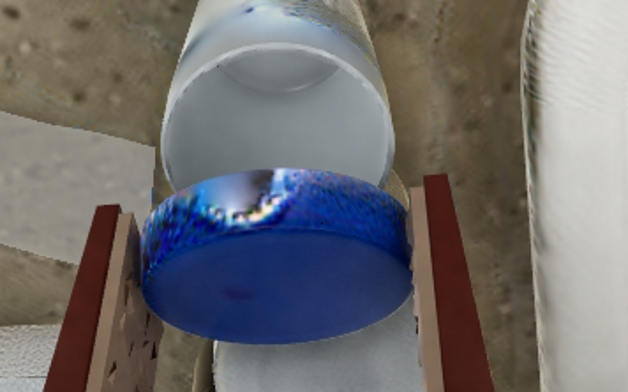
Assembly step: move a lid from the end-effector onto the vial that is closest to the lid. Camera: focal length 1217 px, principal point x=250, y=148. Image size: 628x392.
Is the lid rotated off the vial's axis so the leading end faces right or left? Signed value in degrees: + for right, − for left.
-3
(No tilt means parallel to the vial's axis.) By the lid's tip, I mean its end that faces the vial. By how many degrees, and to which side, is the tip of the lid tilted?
3° to the left
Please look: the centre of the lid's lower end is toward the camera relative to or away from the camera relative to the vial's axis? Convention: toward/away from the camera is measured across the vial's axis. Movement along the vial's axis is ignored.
Away
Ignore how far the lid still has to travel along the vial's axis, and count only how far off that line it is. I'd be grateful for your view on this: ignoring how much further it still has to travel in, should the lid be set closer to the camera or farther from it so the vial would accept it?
closer
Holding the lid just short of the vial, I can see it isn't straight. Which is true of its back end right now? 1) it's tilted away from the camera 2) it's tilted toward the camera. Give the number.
1
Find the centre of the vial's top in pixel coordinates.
x=277, y=151
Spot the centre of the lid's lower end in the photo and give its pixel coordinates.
x=276, y=235
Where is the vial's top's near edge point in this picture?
x=278, y=42
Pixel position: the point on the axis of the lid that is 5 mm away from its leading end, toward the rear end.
x=277, y=266
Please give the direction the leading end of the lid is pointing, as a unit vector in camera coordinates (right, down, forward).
[-0.03, -0.85, 0.52]
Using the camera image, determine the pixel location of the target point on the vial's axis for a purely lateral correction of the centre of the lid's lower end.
x=276, y=192
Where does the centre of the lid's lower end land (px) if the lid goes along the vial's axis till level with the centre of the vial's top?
x=276, y=192
